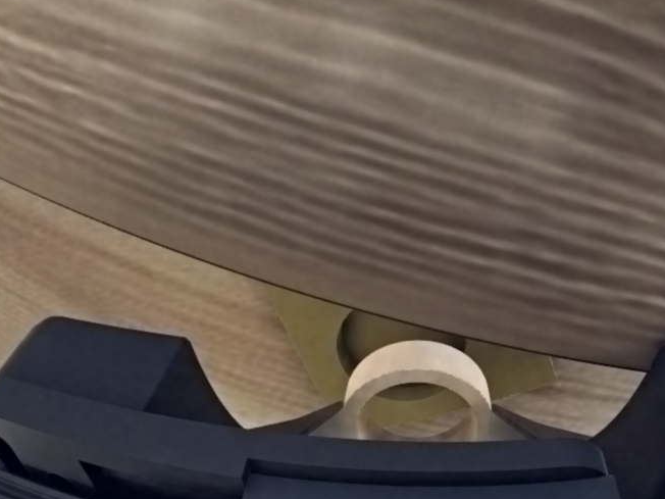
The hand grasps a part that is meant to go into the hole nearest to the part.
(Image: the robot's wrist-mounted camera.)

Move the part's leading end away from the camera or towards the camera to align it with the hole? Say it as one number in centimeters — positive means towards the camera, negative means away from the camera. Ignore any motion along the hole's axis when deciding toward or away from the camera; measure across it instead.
-0.6

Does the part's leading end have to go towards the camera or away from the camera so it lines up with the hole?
Away

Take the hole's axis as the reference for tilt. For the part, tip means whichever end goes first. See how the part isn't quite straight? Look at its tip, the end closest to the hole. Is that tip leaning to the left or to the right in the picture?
Left

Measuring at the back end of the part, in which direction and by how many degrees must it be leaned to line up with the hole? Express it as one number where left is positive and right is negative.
+3°

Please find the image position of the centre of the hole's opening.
(400, 350)

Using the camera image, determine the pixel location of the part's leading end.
(417, 397)

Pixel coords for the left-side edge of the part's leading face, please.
(346, 389)

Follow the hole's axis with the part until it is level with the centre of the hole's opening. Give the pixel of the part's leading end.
(423, 338)
